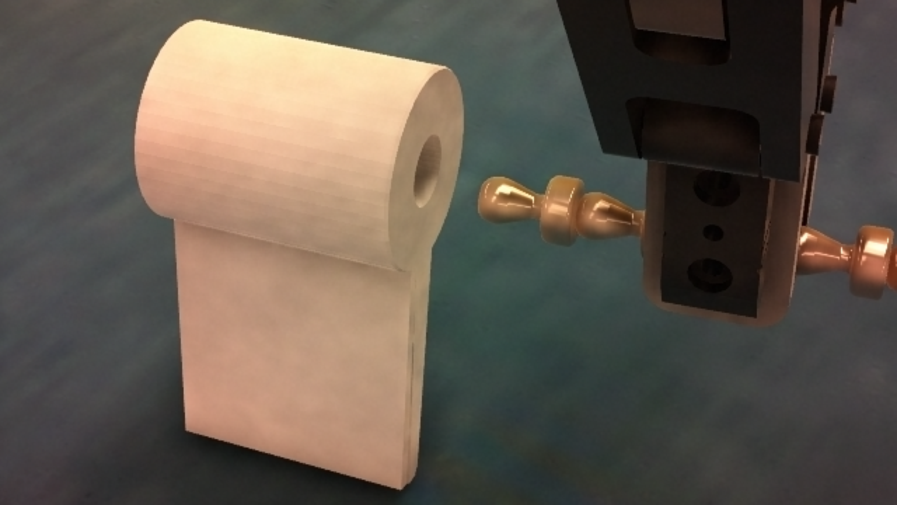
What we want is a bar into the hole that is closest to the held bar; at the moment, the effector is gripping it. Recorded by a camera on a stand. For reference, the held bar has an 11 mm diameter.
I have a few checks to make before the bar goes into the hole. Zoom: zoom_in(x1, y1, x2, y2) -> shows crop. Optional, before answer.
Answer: zoom_in(380, 0, 730, 350)
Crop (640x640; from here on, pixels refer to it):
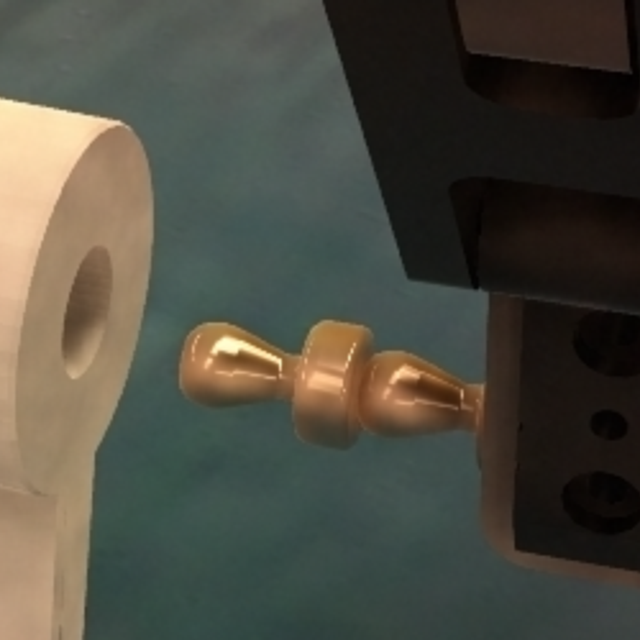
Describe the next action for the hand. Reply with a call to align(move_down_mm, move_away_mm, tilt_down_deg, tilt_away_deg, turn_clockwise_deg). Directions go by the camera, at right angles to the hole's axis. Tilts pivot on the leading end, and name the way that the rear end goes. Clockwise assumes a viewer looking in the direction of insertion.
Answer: align(-2.5, -0.1, 3, -2, 0)
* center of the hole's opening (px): [87, 311]
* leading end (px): [185, 360]
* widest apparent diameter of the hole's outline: 136 px
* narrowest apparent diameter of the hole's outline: 42 px
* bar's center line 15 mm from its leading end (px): [351, 388]
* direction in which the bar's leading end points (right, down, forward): [-0.95, -0.17, 0.26]
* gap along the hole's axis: 0.0098 m
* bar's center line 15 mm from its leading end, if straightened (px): [348, 395]
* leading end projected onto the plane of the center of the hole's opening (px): [82, 338]
